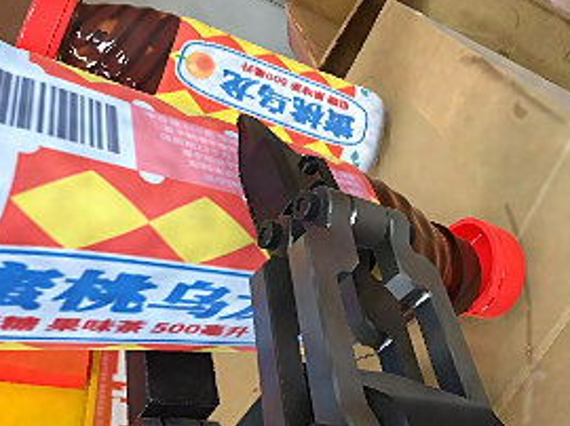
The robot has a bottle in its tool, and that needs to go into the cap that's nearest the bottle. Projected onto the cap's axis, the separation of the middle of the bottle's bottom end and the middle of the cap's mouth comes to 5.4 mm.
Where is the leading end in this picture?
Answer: (447, 274)

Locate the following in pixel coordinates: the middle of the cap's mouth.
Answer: (462, 264)

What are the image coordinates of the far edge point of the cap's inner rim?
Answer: (436, 257)

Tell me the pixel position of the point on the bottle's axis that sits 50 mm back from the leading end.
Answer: (359, 259)

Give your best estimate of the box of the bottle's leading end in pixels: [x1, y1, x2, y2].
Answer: [417, 233, 481, 317]

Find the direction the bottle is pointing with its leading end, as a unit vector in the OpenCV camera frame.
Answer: [0.74, 0.29, 0.60]

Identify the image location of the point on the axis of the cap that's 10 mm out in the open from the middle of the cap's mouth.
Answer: (444, 258)

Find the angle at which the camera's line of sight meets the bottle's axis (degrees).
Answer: 39 degrees

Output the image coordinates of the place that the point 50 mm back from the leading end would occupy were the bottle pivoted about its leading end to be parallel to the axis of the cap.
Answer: (348, 247)

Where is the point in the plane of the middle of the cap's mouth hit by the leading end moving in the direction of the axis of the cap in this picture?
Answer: (457, 277)

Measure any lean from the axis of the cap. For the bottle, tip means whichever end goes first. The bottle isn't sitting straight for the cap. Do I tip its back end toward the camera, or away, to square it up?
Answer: Away

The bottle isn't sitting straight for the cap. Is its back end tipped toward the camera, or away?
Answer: Toward

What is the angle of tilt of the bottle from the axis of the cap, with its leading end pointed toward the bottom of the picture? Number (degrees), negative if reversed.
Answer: -3

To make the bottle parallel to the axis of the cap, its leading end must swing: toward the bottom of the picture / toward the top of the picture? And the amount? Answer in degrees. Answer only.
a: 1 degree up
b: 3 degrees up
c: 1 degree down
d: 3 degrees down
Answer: d
